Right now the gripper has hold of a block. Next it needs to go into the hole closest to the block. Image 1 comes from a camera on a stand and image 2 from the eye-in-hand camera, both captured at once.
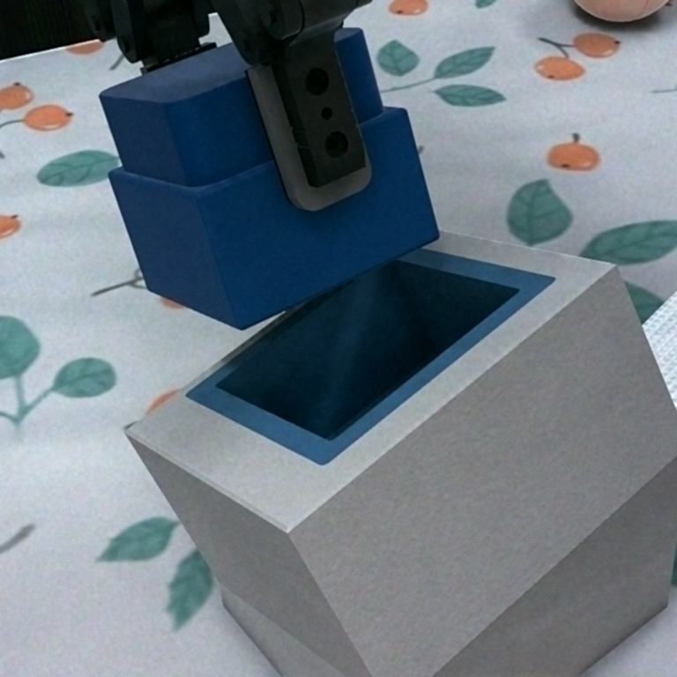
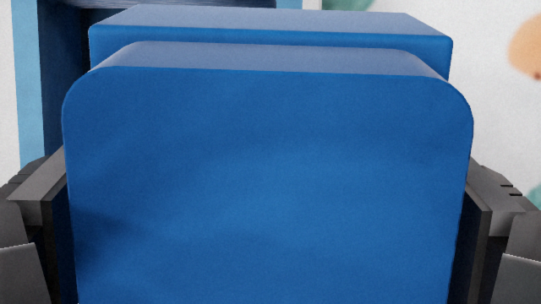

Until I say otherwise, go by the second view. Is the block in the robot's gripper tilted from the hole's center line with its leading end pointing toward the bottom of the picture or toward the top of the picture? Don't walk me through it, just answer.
Up
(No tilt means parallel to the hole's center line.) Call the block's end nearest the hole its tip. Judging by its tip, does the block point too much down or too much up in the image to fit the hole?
up
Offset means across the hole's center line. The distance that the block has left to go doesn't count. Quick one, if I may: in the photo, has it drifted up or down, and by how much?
Down, 4 mm
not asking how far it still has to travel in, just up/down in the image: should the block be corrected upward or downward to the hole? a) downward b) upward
b
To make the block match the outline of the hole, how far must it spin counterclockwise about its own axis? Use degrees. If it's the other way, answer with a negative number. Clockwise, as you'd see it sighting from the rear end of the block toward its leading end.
+1.4
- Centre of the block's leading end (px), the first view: (289, 267)
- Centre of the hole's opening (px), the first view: (360, 339)
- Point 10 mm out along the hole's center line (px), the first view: (344, 309)
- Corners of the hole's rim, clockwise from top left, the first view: (213, 386), (385, 256), (522, 289), (331, 441)
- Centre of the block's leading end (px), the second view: (268, 137)
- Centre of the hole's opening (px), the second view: (158, 116)
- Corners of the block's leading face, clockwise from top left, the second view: (135, 3), (409, 12), (382, 253), (146, 245)
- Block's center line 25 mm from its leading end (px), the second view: (266, 175)
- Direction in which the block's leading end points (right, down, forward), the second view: [0.01, -0.34, 0.94]
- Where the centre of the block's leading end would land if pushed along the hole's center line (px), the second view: (268, 130)
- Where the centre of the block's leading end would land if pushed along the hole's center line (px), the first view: (314, 313)
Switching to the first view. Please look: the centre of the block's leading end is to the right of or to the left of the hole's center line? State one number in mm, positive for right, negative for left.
-8
